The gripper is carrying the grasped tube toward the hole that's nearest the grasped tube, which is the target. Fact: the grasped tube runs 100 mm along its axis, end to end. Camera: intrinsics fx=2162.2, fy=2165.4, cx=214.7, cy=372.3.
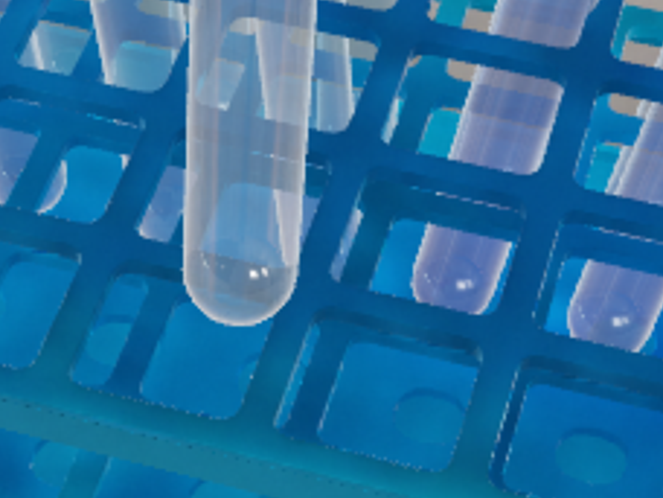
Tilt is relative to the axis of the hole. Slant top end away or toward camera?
toward
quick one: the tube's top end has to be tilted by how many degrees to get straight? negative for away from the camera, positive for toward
+11°
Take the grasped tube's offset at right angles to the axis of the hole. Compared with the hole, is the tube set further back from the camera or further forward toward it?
Further forward
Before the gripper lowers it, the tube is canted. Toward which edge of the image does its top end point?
Right
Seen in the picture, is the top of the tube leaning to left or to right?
right
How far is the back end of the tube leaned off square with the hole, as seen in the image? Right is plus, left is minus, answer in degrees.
3°
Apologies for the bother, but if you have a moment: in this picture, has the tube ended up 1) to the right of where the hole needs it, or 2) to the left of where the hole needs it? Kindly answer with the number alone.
1
